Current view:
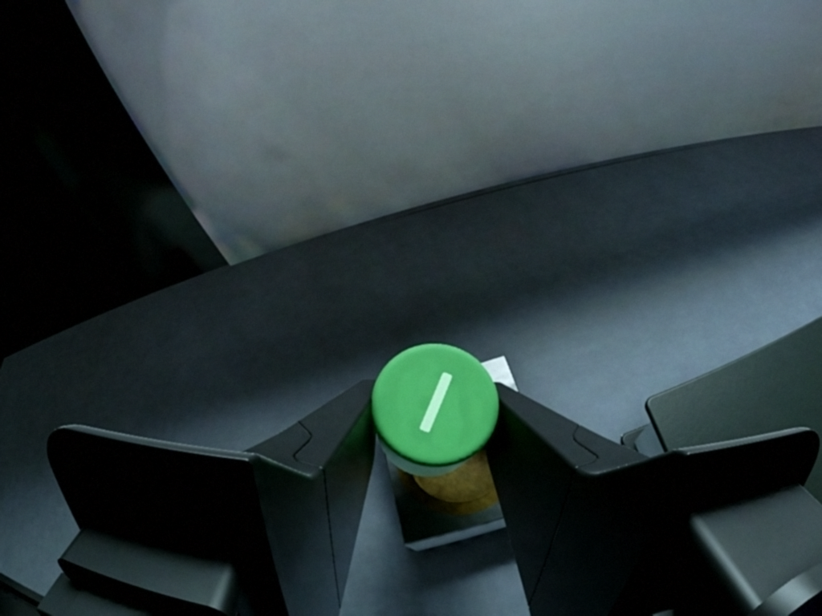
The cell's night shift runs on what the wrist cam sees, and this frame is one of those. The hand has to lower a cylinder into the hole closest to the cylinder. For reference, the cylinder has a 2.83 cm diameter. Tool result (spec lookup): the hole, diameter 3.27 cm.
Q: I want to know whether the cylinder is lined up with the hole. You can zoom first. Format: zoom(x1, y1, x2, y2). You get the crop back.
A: zoom(290, 340, 560, 610)
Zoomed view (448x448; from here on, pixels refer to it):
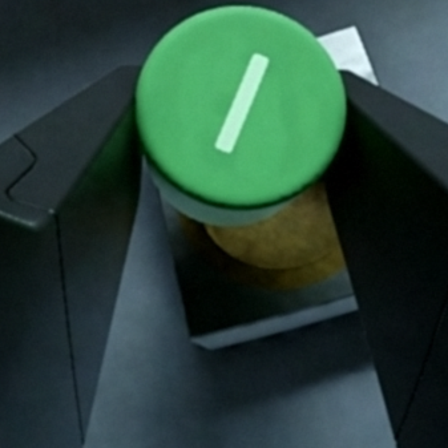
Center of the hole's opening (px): (280, 185)
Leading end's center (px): (228, 144)
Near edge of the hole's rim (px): (311, 262)
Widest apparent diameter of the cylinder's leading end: 167 px
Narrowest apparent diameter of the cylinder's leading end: 161 px
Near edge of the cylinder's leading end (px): (255, 223)
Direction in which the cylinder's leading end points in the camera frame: [-0.03, 0.46, 0.89]
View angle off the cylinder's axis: 12°
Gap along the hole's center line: 18.9 mm
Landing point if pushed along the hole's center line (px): (244, 179)
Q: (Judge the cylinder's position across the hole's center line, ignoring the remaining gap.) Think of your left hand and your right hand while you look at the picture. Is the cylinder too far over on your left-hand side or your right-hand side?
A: It's too far over on the left-hand side.
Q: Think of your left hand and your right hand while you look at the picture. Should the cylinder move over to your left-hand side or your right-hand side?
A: It should move over to the right-hand side.
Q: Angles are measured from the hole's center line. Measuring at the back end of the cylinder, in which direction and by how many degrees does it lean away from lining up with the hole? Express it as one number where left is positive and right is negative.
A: -9°
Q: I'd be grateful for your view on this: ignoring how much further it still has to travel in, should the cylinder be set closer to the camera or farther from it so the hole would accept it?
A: closer
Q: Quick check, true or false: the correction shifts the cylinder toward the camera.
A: True
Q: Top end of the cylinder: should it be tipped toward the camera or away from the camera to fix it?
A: away
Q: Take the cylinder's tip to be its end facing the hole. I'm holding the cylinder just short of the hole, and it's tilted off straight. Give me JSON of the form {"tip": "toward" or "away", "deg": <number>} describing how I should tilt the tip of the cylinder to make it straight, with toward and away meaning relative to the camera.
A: {"tip": "toward", "deg": 14}
